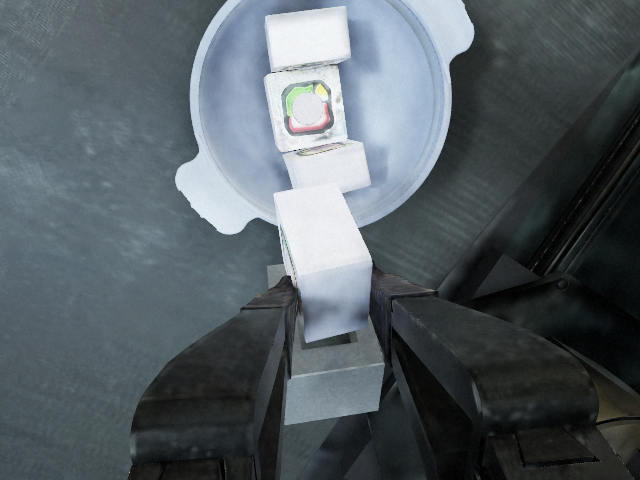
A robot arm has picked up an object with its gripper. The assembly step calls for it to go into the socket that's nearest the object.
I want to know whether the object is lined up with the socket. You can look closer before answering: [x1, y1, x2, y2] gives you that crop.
[180, 130, 530, 480]
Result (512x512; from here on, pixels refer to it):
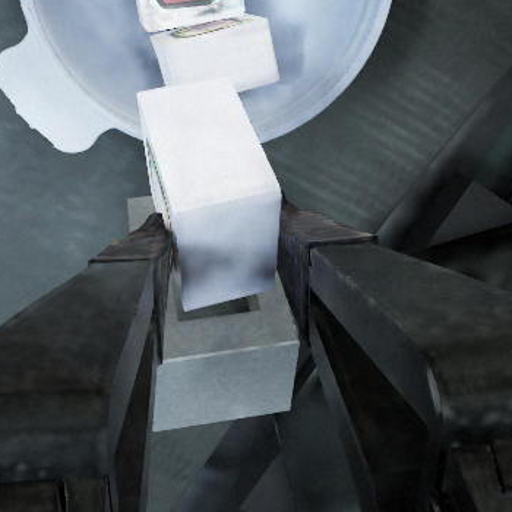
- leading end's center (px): [208, 239]
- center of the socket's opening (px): [208, 259]
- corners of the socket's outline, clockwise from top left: [161, 215], [235, 206], [261, 310], [176, 322]
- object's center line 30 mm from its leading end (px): [204, 158]
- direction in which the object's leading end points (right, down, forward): [0.04, 0.68, 0.73]
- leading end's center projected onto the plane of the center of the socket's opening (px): [210, 311]

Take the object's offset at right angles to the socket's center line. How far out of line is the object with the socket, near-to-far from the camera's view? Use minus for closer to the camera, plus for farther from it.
-18.9 mm

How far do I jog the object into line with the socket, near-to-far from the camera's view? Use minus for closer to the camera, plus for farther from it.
+18.9 mm

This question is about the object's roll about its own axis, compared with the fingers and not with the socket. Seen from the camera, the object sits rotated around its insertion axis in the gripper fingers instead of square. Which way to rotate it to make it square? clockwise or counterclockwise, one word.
clockwise

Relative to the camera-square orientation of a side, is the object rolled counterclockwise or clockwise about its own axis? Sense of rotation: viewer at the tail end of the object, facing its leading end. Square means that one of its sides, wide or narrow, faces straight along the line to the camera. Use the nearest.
counterclockwise

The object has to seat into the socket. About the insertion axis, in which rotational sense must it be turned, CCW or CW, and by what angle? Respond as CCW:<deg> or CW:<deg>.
CW:6

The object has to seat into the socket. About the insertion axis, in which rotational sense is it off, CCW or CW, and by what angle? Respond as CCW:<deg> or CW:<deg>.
CCW:6

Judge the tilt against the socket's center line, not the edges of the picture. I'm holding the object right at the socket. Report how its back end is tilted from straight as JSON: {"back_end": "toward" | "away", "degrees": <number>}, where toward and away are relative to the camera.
{"back_end": "toward", "degrees": 3}

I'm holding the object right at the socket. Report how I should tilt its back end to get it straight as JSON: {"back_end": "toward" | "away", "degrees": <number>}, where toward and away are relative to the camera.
{"back_end": "away", "degrees": 3}

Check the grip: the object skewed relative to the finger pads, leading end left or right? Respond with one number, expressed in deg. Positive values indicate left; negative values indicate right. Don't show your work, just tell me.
-1

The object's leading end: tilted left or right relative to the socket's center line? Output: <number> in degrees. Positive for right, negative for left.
1
